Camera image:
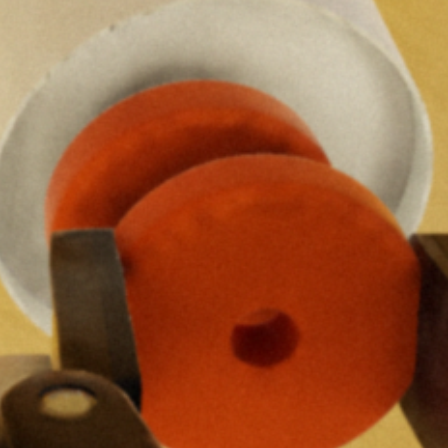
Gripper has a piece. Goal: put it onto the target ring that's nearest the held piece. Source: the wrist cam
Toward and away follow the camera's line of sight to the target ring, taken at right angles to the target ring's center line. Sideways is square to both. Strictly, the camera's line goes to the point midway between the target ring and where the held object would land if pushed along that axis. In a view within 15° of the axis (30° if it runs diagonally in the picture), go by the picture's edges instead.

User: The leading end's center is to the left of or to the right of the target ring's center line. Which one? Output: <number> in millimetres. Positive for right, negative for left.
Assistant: 3.3

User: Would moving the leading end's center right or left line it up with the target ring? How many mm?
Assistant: 3.3 mm left

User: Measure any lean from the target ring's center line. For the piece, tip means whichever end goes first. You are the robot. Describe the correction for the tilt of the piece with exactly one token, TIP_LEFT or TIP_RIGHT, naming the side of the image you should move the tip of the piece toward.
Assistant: TIP_LEFT

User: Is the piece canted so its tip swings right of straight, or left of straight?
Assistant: Right

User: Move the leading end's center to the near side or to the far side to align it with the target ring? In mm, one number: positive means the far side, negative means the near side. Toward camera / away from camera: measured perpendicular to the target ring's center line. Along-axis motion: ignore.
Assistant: 0.5

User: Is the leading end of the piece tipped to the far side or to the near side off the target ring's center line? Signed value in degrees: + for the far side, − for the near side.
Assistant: 7
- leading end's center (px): (249, 291)
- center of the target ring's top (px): (201, 244)
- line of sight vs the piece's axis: 34°
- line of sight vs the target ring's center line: 39°
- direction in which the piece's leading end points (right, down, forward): [-0.01, -0.40, 0.92]
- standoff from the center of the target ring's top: 11.9 mm
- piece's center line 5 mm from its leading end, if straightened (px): (261, 318)
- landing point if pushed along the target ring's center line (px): (225, 231)
